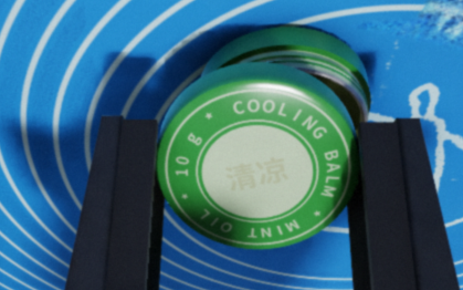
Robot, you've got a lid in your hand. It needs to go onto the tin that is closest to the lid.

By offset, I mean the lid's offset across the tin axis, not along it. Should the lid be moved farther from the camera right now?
Yes
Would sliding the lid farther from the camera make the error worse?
No
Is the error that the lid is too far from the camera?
No
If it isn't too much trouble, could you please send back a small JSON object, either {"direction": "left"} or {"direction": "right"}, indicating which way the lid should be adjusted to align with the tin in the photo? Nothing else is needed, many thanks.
{"direction": "right"}
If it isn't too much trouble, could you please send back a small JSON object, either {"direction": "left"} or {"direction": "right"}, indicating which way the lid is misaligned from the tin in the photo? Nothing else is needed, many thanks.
{"direction": "left"}
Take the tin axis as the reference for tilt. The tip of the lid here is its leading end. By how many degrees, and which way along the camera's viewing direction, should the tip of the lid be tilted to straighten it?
20° toward the camera
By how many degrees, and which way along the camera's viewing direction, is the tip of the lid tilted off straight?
20° away from the camera
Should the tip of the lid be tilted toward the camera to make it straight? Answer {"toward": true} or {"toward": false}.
{"toward": true}
